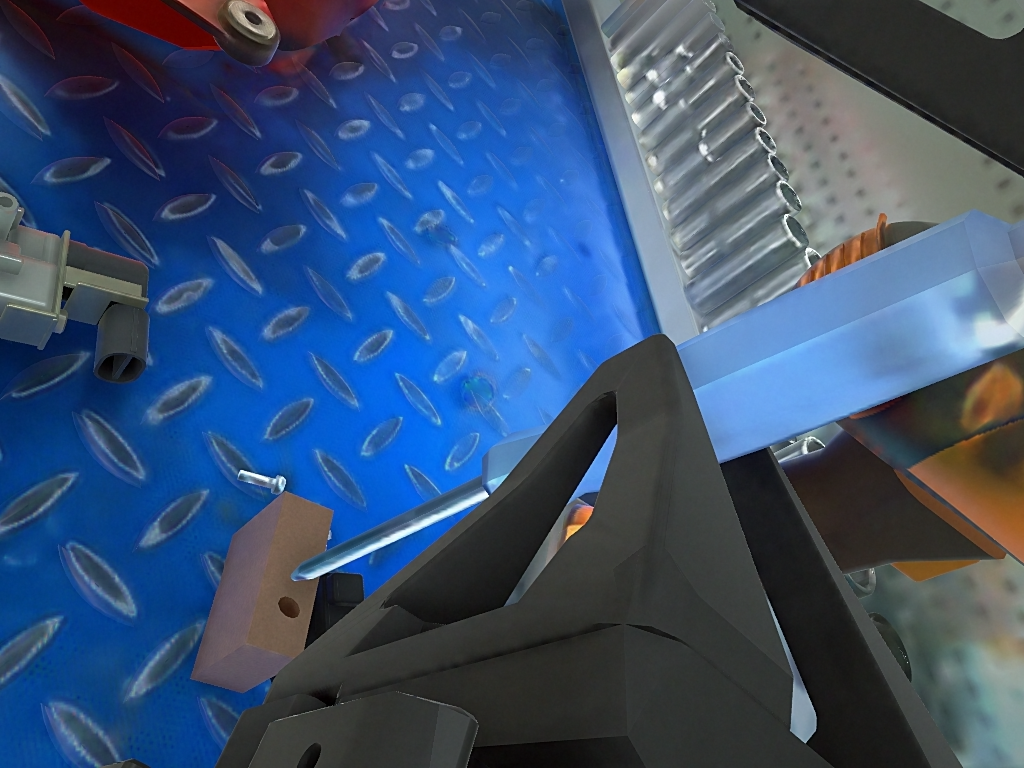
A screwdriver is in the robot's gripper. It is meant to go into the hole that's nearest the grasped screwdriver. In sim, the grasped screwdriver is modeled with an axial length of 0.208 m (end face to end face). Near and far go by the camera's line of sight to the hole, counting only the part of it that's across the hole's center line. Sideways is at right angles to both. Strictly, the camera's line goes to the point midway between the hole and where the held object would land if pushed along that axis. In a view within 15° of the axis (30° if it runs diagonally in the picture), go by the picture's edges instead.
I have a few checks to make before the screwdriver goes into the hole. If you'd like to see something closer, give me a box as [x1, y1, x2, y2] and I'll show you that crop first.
[240, 540, 350, 650]
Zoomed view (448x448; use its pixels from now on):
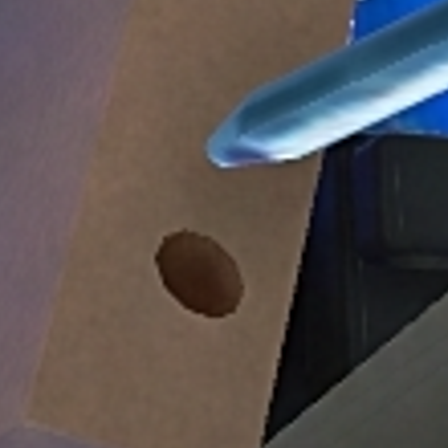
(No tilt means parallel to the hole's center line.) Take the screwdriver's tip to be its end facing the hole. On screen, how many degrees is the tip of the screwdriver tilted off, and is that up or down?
6°, up
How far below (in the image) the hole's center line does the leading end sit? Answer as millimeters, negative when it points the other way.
-6
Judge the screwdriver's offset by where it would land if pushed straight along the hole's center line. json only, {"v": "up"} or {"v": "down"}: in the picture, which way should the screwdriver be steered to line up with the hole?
{"v": "down"}
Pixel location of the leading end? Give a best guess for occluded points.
(219, 151)
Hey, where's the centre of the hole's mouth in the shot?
(200, 274)
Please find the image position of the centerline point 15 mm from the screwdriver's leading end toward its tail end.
(327, 106)
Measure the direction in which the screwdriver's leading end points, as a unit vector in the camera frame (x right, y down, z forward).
[-0.66, 0.36, 0.66]
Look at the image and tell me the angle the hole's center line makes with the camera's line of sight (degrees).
31
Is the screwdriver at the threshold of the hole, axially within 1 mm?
No
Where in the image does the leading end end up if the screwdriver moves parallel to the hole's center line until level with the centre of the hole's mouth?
(163, 190)
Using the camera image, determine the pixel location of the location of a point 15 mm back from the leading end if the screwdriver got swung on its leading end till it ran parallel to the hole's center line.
(320, 80)
